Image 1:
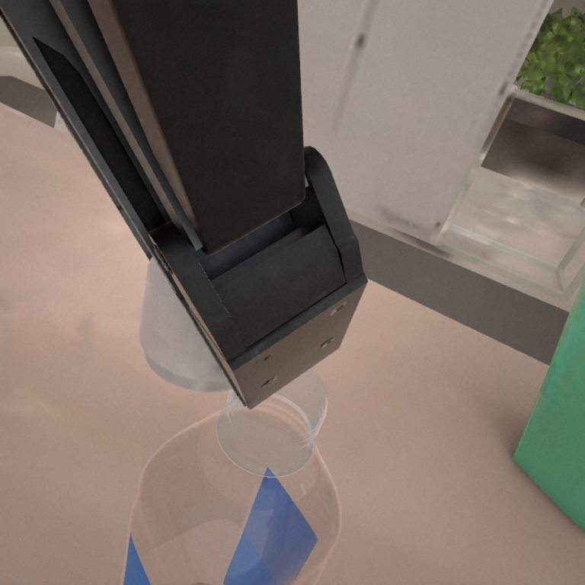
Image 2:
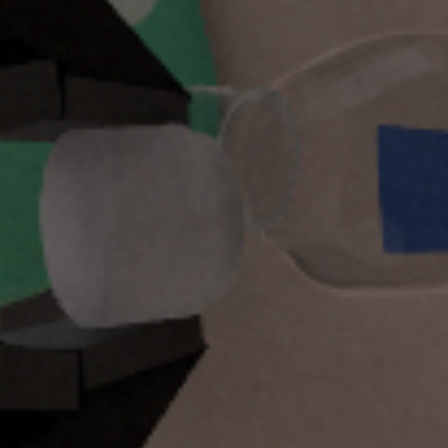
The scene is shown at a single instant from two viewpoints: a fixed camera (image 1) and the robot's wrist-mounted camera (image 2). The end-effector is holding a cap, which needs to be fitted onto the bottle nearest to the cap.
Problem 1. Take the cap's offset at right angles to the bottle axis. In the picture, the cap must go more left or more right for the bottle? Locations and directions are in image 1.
More right
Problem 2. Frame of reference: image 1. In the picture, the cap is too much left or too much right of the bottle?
Too much left
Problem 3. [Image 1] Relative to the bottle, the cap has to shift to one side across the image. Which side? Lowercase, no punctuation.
right
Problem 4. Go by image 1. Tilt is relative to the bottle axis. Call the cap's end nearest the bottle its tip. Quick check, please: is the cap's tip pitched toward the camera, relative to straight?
Yes
